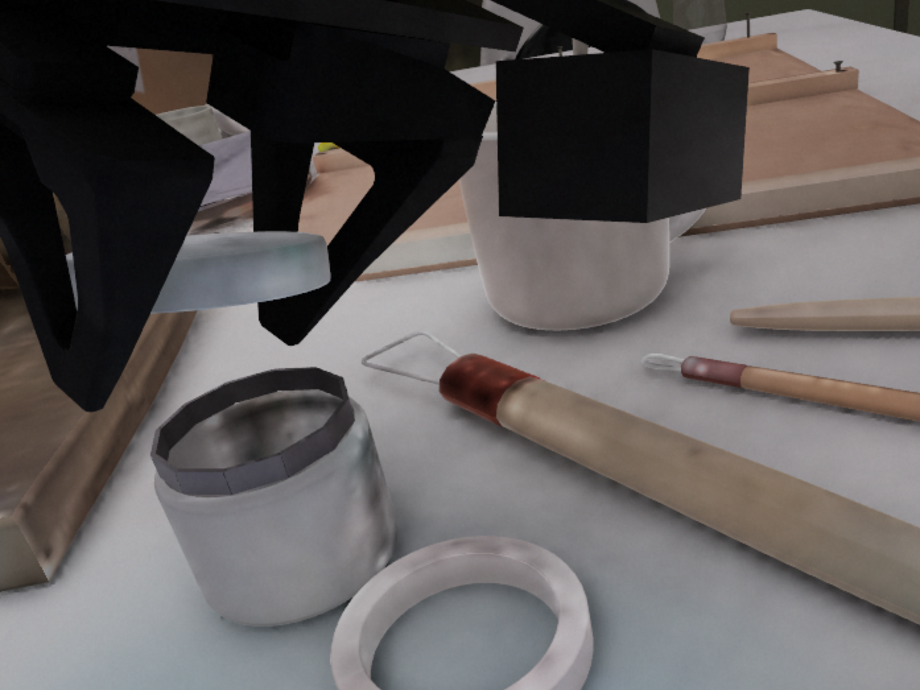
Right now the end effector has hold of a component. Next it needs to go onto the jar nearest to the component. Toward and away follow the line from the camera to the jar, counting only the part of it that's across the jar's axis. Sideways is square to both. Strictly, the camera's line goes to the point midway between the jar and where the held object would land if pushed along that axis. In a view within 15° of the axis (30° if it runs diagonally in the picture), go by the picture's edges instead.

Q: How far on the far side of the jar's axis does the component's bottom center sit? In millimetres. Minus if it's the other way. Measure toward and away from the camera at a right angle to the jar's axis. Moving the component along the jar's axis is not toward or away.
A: -6
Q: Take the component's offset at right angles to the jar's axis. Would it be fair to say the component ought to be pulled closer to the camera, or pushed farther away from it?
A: pushed
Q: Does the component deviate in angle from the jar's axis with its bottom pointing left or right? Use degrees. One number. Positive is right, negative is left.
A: -11.3
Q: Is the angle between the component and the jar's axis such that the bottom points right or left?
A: Left
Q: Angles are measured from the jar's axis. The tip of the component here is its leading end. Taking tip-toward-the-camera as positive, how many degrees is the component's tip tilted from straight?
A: 8.4 degrees
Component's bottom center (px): (204,288)
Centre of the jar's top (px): (251,414)
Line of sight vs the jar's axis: 64.3°
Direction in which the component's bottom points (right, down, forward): [0.05, 0.96, 0.27]
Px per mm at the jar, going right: 3.8
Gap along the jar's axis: 39 mm
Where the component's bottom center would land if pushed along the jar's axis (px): (254,423)
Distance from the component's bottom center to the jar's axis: 6 mm
